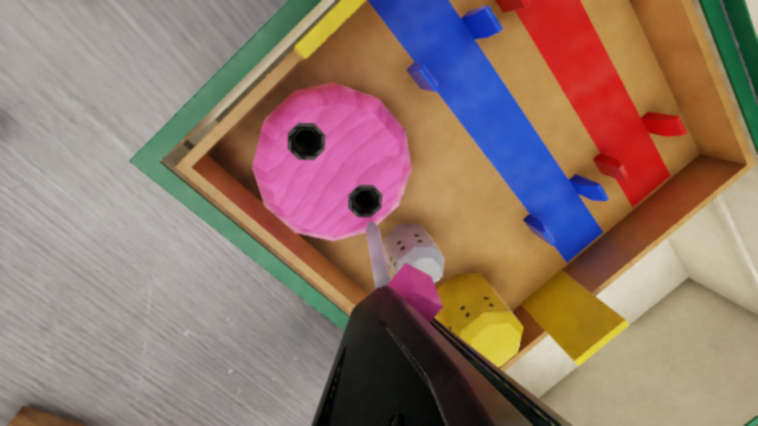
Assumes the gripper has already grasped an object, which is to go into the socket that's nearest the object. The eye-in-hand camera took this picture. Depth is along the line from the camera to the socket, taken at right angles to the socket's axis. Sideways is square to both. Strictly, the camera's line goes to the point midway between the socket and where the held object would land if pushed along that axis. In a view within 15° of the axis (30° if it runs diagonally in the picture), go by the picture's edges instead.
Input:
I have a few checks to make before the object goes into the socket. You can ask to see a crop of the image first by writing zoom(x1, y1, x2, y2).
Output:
zoom(310, 170, 460, 320)
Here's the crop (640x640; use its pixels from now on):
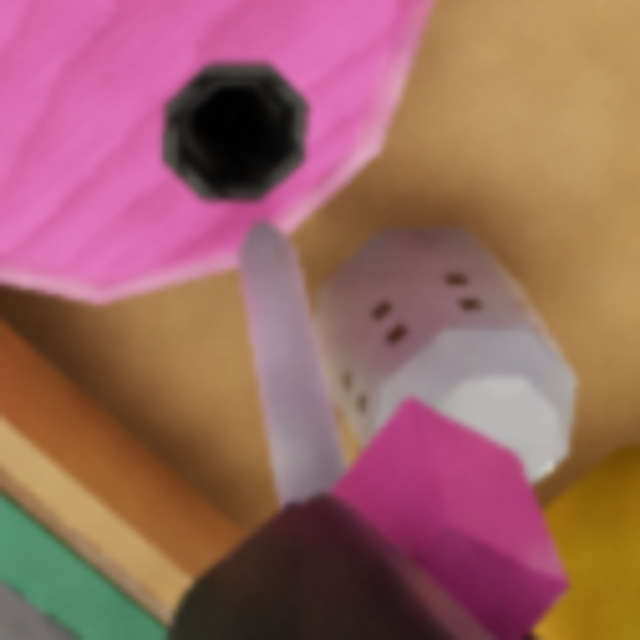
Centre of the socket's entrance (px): [236, 133]
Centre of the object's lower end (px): [261, 229]
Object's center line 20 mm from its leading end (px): [293, 385]
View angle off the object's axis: 28°
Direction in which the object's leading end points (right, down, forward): [-0.11, -0.44, 0.89]
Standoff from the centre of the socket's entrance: 0.4 mm
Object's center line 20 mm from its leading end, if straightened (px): [323, 356]
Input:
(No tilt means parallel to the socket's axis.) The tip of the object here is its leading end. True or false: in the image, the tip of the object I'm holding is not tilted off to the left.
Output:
True
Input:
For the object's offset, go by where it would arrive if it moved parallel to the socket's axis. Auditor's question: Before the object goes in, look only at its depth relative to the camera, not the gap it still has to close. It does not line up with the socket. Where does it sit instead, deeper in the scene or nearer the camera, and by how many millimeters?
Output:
Deeper in the scene, 7.1 mm
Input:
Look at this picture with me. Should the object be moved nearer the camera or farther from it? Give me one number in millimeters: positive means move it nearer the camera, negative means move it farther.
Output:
+7.1 mm
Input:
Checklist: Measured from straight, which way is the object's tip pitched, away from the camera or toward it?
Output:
The tip is pitched 3° toward the camera.
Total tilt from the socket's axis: 7°
